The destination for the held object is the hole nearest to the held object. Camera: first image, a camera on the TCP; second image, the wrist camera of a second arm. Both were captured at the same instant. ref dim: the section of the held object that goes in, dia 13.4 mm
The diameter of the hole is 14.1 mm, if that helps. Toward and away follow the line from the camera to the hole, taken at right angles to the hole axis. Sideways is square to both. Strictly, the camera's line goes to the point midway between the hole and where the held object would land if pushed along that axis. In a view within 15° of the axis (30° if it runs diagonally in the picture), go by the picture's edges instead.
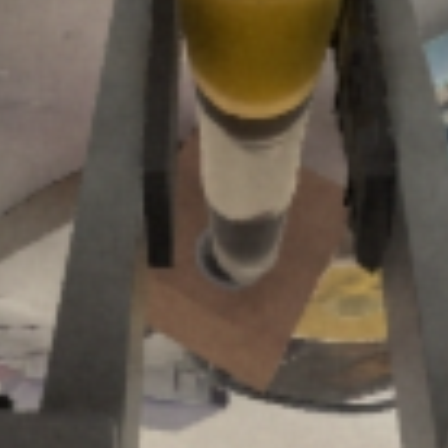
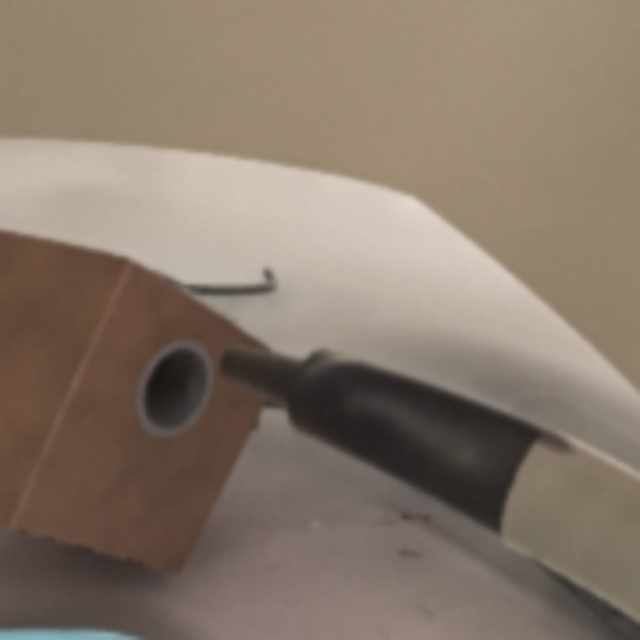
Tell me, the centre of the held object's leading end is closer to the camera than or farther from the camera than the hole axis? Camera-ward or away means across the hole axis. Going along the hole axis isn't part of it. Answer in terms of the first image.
closer
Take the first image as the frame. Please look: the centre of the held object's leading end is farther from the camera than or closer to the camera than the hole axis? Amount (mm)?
closer, 7.5 mm
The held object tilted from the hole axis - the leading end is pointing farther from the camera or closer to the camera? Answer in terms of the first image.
farther
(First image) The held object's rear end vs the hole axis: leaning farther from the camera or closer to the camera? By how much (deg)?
closer, 2.4°
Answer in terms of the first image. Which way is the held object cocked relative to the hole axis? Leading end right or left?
right
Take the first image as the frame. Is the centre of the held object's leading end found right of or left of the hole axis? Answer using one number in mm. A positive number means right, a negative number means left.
4.0
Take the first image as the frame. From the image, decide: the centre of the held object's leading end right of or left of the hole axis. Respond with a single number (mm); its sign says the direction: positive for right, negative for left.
4.0
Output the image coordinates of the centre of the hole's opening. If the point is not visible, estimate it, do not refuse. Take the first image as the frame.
(231, 254)
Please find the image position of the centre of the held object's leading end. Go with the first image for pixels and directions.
(244, 271)
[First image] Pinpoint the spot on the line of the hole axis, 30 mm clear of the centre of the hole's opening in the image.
(248, 197)
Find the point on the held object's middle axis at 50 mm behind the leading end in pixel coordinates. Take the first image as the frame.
(249, 167)
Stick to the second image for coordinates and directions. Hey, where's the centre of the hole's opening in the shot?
(176, 389)
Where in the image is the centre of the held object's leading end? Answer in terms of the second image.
(231, 362)
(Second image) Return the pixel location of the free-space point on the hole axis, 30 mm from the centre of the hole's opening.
(341, 461)
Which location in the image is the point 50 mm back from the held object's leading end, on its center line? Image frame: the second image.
(567, 505)
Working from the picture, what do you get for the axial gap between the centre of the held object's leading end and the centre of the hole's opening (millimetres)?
10.6 mm
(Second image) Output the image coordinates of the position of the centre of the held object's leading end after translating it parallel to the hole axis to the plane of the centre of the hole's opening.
(174, 341)
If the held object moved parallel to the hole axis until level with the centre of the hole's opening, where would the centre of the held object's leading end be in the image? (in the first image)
(238, 289)
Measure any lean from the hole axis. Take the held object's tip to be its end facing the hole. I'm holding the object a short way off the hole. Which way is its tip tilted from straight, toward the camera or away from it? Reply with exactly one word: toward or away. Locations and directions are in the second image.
toward
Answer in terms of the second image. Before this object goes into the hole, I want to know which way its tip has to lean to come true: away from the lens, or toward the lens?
Away from the lens
